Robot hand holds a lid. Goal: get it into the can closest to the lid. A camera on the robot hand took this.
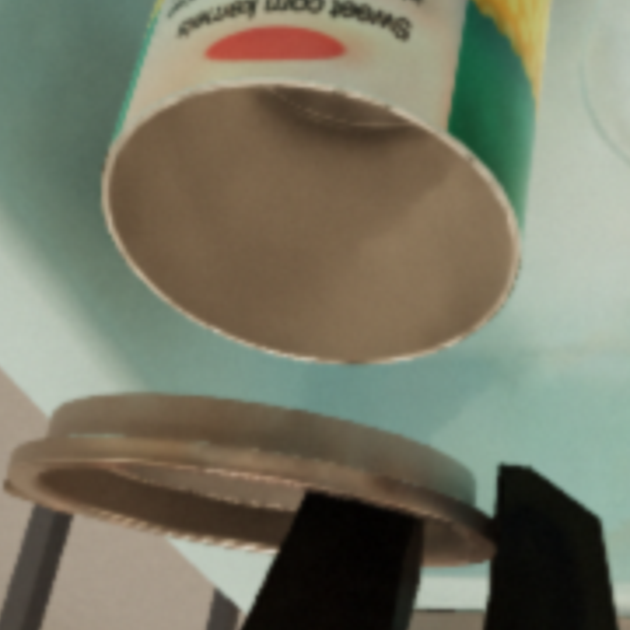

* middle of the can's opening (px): [308, 245]
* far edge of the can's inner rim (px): [285, 354]
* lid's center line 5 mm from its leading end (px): [260, 494]
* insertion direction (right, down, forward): [0.16, -0.89, 0.42]
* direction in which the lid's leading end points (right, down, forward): [0.14, -0.98, 0.16]
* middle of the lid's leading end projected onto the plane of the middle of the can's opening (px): [311, 245]
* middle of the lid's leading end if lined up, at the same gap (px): [263, 456]

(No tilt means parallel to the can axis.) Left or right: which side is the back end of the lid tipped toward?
Right

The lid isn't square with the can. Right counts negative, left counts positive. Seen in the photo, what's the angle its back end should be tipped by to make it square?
3°

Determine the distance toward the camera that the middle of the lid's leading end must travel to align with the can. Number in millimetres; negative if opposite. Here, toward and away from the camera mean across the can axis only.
-0.2

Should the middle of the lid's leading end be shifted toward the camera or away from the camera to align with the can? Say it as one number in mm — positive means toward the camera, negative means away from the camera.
-0.2

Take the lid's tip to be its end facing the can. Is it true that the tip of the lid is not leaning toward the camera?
No

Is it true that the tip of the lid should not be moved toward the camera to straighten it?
Yes
